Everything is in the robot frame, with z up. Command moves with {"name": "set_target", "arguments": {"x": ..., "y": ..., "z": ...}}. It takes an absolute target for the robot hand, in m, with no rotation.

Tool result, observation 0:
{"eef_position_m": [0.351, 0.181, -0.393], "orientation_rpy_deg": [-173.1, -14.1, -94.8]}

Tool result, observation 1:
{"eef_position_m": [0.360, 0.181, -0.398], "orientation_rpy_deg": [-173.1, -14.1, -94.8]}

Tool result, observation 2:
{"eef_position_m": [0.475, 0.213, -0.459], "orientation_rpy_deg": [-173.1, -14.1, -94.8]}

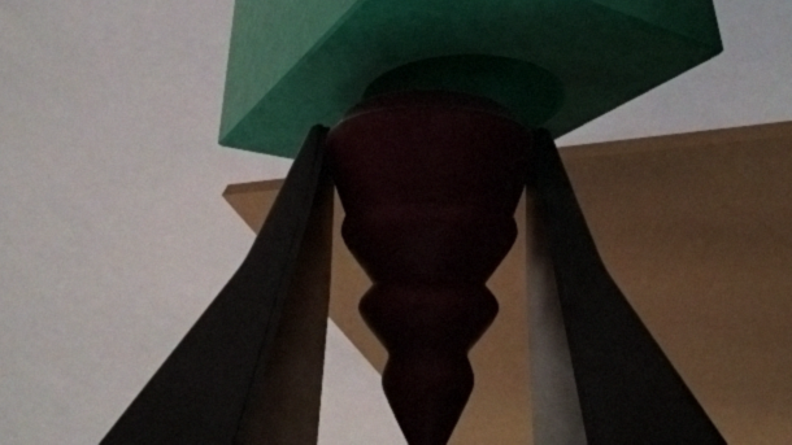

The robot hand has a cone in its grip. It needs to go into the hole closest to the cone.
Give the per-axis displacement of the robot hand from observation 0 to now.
[0.124, 0.032, -0.066]
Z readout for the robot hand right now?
-0.459 m
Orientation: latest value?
[-173.1, -14.1, -94.8]
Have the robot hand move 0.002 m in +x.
{"name": "set_target", "arguments": {"x": 0.477, "y": 0.213, "z": -0.459}}
